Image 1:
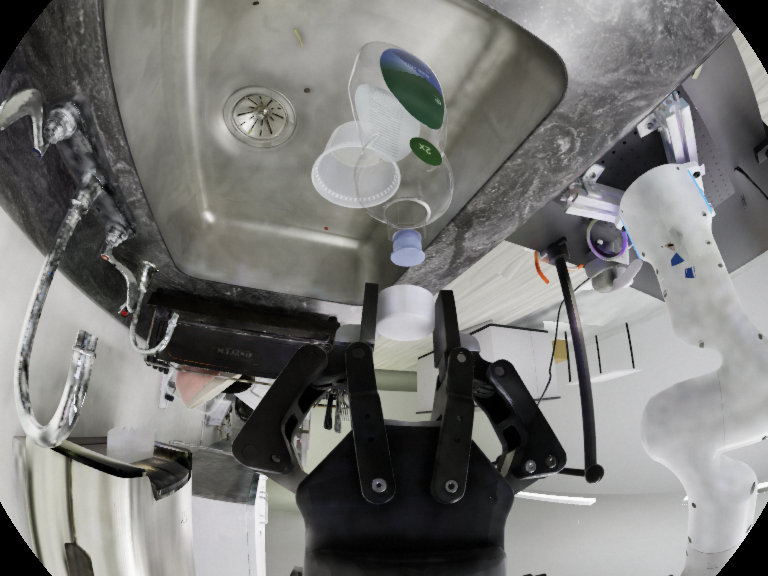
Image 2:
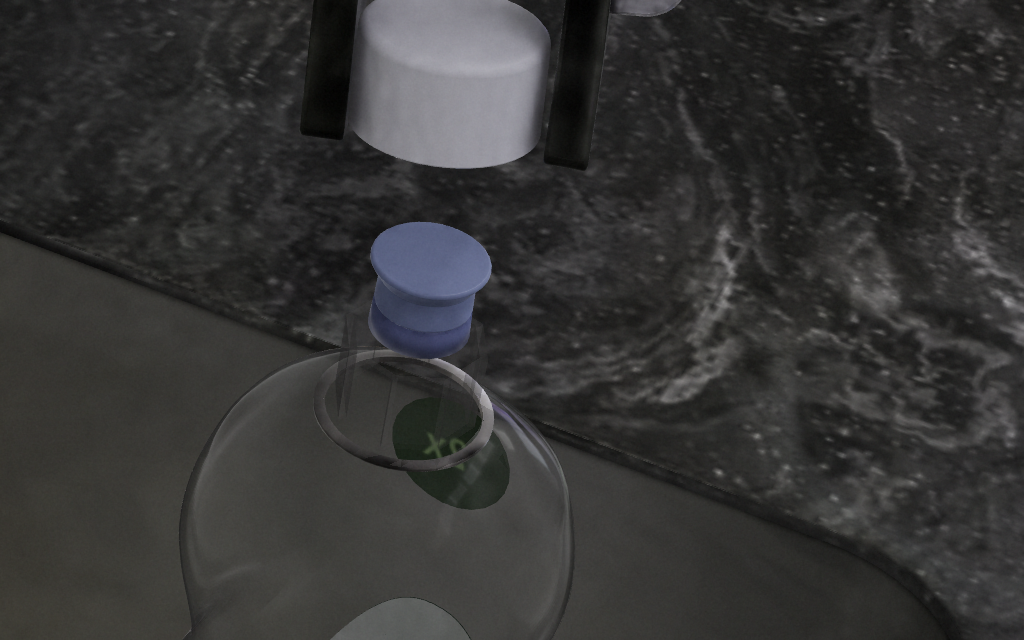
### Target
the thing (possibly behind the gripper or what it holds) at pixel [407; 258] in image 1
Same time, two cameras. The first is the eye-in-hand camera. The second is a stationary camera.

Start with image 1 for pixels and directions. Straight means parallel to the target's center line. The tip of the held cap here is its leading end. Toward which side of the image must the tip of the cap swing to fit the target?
Left
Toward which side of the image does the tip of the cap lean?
Right
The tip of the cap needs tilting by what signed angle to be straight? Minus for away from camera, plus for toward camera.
+8°
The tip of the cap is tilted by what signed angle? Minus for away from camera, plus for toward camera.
-8°
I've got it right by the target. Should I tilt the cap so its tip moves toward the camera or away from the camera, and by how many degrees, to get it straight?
Tip toward the camera, 8°
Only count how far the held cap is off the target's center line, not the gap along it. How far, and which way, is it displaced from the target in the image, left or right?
2 mm left
